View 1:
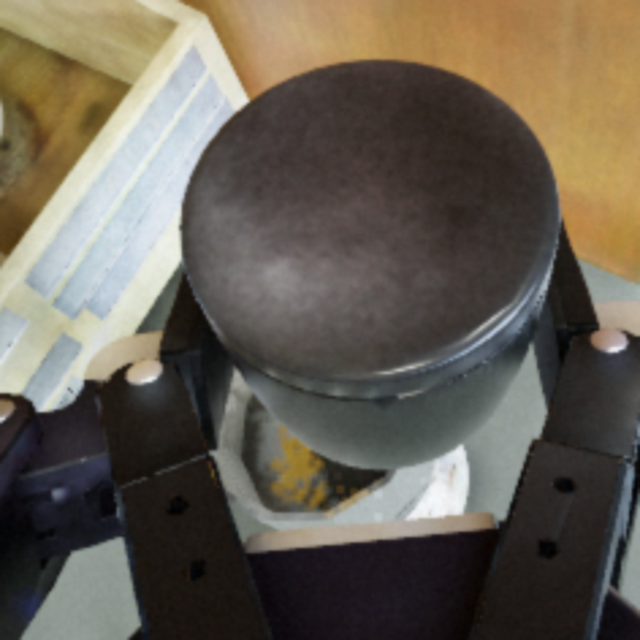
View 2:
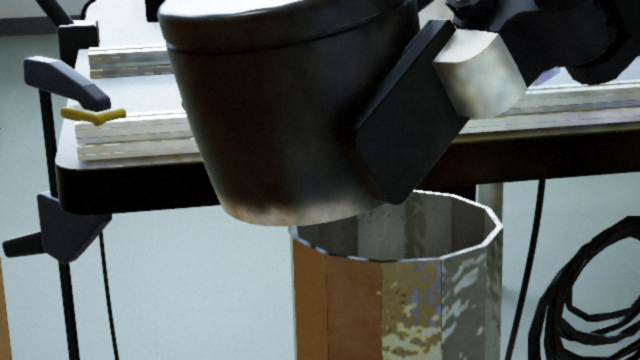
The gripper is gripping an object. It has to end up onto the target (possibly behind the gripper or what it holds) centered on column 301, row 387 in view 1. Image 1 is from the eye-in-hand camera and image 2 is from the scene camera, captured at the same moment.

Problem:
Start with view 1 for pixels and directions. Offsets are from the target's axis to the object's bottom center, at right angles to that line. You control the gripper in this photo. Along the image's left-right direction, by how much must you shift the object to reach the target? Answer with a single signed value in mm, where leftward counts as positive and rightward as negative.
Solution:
+17.7 mm
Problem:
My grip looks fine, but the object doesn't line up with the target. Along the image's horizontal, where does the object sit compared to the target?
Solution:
To the right of it.
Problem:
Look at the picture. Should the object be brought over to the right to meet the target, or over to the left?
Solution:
left
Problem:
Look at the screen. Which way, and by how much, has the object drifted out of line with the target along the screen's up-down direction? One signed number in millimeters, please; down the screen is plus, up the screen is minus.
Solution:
-7.7 mm
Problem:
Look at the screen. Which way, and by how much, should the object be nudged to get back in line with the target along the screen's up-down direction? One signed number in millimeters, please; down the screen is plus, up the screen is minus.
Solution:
+7.7 mm
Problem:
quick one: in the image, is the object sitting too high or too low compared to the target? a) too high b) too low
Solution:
a
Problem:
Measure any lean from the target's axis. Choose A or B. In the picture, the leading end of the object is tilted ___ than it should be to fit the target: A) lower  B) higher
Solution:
A
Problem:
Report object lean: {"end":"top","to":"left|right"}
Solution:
{"end":"top","to":"right"}
